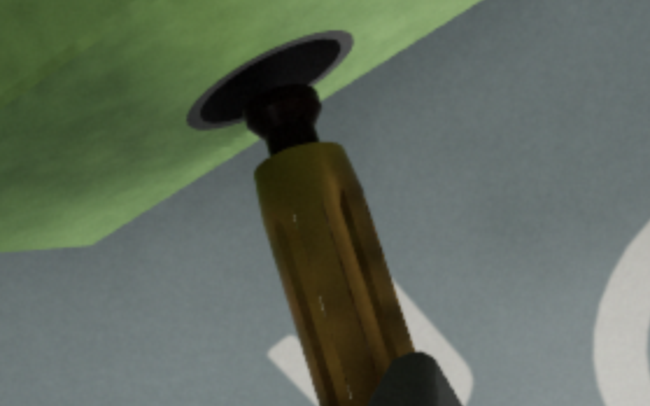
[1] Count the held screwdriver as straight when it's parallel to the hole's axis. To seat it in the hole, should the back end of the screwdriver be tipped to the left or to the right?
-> right

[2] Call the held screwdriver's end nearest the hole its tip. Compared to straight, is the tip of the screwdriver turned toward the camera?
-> No

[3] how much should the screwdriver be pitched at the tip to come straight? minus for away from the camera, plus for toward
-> +10°
